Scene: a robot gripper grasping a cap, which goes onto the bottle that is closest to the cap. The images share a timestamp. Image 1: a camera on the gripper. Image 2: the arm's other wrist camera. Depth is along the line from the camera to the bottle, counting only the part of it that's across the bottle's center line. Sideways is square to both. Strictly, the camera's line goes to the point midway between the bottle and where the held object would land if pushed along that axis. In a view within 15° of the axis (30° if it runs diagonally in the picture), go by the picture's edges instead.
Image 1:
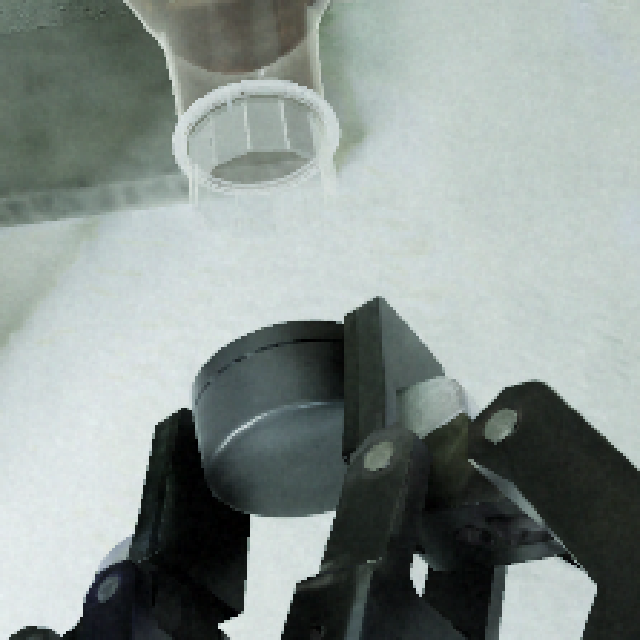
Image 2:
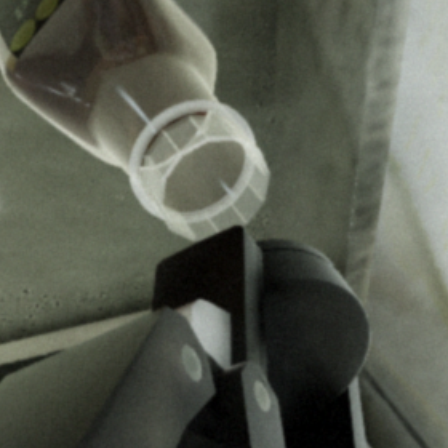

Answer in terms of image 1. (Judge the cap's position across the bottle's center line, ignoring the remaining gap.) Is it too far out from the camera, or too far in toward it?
Too far in toward the camera, 11.1 mm.
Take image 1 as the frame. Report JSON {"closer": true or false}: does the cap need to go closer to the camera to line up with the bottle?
{"closer": false}
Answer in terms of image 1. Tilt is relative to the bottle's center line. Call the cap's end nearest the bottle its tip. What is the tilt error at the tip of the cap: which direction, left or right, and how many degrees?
Left, 4°
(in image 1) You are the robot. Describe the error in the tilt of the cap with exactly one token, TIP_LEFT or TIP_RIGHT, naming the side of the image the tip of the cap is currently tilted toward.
TIP_LEFT
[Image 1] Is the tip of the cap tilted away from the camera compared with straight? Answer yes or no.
yes
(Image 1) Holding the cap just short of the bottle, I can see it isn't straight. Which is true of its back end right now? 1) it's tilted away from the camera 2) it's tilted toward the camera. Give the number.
2
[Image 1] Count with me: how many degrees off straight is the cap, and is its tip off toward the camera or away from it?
6 degrees, away from the camera.
